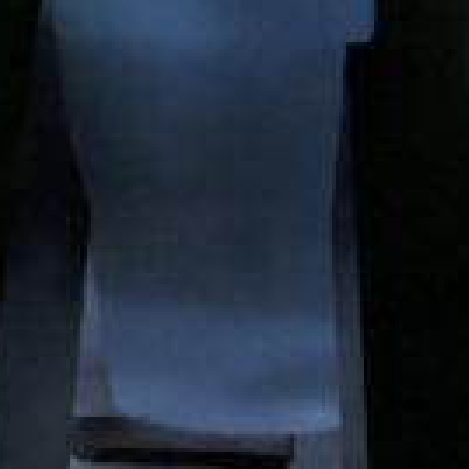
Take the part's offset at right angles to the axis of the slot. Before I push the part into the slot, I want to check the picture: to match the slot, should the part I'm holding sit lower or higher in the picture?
lower
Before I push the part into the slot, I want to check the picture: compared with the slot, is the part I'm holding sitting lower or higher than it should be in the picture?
higher
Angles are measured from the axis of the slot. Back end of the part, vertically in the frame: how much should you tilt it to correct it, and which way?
4.9°, down
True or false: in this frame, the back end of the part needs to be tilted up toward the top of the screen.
False
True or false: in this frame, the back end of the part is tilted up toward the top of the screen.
True
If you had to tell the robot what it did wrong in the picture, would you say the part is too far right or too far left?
I'd say it's too far right.
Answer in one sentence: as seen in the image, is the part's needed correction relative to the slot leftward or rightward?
Its needed correction is leftward.
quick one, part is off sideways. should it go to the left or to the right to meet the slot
to the left
